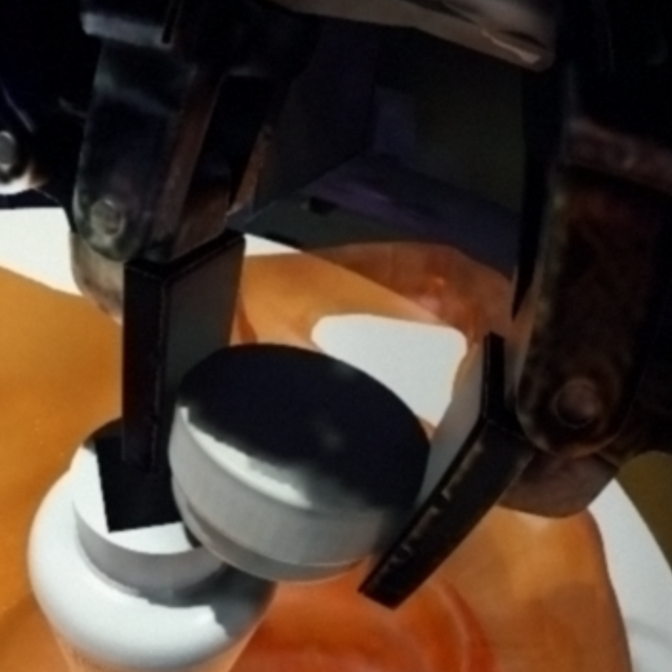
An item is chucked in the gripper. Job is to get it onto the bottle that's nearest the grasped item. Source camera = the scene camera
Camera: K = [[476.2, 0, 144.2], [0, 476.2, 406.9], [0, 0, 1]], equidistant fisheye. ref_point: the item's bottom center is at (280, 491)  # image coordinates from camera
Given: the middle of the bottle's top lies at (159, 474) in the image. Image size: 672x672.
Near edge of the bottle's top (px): (134, 551)
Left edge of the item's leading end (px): (174, 465)
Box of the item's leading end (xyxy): [172, 422, 379, 583]
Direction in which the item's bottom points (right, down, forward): [-0.10, 0.80, 0.59]
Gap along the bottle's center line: 4.0 mm
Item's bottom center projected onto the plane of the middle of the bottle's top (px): (275, 505)
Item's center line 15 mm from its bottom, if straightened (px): (303, 428)
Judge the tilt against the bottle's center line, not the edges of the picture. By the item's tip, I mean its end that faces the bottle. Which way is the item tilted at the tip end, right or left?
Left
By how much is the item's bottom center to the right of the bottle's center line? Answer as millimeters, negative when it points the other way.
+20.8
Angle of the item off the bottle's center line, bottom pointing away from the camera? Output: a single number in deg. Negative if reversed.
-8
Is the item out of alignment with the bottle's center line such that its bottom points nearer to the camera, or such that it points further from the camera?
Nearer
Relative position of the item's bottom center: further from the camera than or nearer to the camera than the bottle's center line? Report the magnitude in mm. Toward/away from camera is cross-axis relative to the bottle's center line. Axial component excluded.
Nearer, 1.6 mm
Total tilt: 9°
